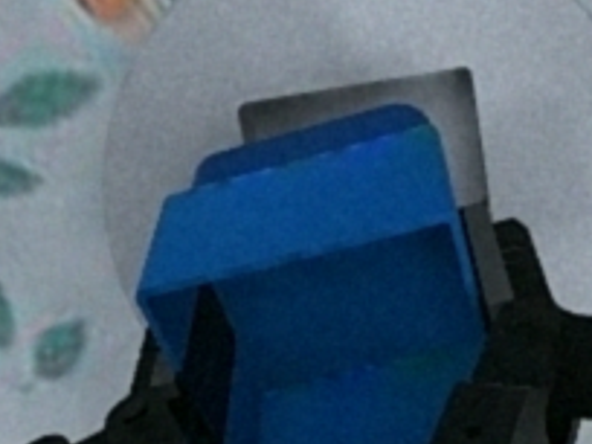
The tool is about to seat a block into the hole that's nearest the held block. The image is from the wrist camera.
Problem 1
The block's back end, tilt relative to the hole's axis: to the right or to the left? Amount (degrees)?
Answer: right, 6°

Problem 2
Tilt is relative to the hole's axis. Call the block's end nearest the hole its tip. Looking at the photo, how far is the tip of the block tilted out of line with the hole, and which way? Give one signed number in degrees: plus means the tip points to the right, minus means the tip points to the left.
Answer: -6°

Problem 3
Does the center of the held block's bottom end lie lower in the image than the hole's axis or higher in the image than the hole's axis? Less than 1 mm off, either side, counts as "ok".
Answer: lower

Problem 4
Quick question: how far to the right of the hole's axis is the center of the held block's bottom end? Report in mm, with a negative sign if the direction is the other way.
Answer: -7.3

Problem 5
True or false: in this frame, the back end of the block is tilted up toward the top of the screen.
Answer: False

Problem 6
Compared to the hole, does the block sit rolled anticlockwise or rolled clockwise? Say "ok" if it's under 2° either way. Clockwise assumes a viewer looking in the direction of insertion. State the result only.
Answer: anticlockwise

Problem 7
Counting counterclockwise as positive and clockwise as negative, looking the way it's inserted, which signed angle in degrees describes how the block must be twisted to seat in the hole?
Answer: -6°

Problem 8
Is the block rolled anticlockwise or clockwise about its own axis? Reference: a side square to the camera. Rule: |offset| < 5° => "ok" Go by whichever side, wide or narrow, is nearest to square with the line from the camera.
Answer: anticlockwise
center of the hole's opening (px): (370, 202)
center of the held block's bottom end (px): (337, 230)
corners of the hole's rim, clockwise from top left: (236, 104), (470, 64), (503, 298), (278, 329)
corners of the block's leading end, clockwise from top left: (182, 161), (423, 93), (477, 292), (265, 344)
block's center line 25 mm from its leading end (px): (338, 290)
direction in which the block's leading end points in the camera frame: [-0.02, -0.53, 0.85]
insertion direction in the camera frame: [0.09, -0.18, 0.98]
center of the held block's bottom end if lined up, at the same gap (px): (367, 211)
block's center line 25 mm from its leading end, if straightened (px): (326, 251)
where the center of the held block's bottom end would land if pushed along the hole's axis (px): (342, 219)
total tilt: 23°
